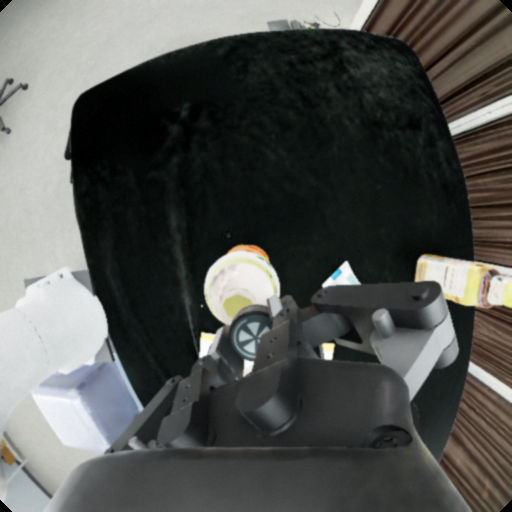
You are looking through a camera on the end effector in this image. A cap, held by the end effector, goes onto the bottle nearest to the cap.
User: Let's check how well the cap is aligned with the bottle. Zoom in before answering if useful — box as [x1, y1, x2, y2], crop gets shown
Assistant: [190, 280, 310, 400]
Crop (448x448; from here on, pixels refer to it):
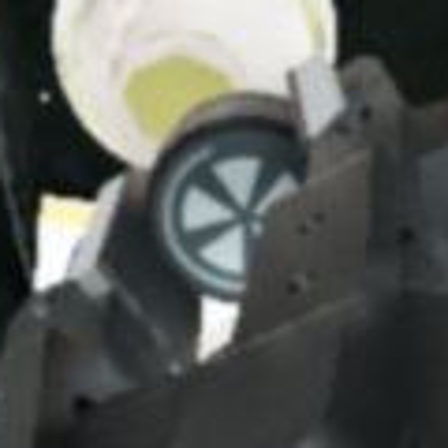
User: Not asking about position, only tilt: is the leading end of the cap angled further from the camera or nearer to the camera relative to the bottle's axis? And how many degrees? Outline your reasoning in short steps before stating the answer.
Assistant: Leading end at (249, 181)
10 mm back along its center line: (247, 202)
If it were straight, that would be at (250, 206)
The difference has a component of 3.3 px nearer to the camera
At about 5.77 px/mm, that's 3.3 / 5.77 = 0.6 mm
Its rear end leans asin(0.6 / 10) = 3° that way, so its leading end points further from the camera
Final answer: further, 3°
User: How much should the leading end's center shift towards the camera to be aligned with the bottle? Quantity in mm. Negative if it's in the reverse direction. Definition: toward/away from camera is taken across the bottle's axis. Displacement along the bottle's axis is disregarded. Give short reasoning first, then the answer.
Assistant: Leading end at (249, 181), bottle at (178, 116)
Gap along the axis ≈ 11.1 mm
Pushed straight on, it lands at (248, 157)
Its miss has a component of 37.1 px further from the camera
Scale that way ≈ 5.27 px/mm
Offset = 37.1 / 5.27 = 7.0 mm
Final answer: 7.0
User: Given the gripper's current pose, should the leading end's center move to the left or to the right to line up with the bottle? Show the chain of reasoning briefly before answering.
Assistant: Leading end at (249, 181), bottle at (178, 116)
Gap along the axis ≈ 11.1 mm
Pushed straight on, it lands at (248, 157)
Its miss has a component of 72.1 px to the right
Scale that way ≈ 5.68 px/mm
Offset = 72.1 / 5.68 = 12.7 mm
Final answer: left
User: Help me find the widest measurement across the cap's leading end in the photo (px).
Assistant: 190 px
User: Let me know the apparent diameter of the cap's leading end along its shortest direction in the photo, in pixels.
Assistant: 176 px
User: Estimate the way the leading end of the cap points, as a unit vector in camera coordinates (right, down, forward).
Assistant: [0.03, -0.04, 1.00]
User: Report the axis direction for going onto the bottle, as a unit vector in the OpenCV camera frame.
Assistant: [-0.01, -0.10, 0.99]
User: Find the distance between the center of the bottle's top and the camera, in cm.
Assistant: 16.1 cm
